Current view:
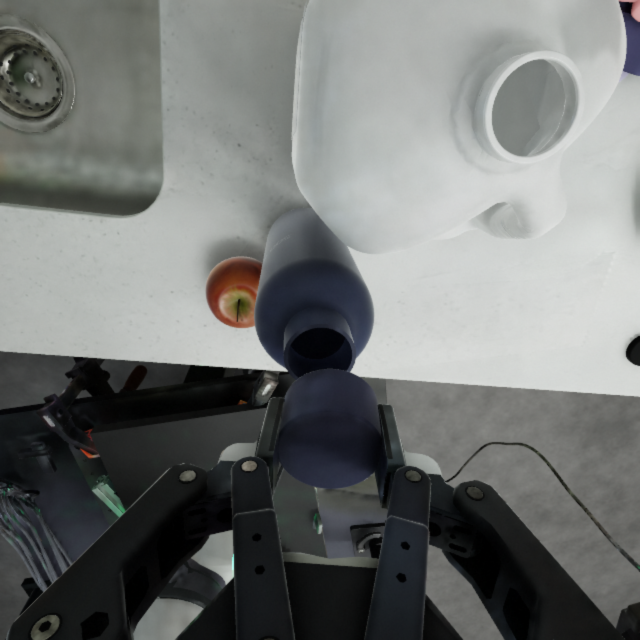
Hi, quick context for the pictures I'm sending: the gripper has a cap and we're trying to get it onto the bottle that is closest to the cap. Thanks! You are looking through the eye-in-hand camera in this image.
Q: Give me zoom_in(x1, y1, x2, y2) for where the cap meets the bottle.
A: zoom_in(220, 200, 440, 420)
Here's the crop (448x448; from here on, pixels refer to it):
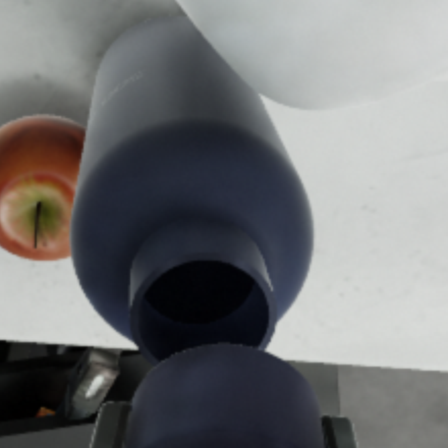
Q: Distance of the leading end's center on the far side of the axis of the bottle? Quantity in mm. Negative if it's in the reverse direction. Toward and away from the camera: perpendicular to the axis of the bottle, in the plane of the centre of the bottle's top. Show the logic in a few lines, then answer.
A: Leading end at (225, 421), bottle at (203, 319)
Gap along the axis ≈ 28.7 mm
Pushed straight on, it lands at (214, 351)
Its miss has a component of 33.3 px away from the camera
Scale that way ≈ 3.46 px/mm
Offset = 33.3 / 3.46 = 9.6 mm
Answer: +9.6
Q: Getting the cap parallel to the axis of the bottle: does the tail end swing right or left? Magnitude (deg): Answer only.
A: right, 7°
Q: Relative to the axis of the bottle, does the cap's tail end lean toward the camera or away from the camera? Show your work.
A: If it were straight, the cap would be seen about 37° from end-on
It's seen about 40° from end-on
Its tail end leans 40 - 37 = 3° away from the camera, so its leading end points toward the camera
Answer: away
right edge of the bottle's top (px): (277, 308)
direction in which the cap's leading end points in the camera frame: [0.04, -0.47, 0.88]
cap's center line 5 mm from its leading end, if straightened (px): (227, 435)
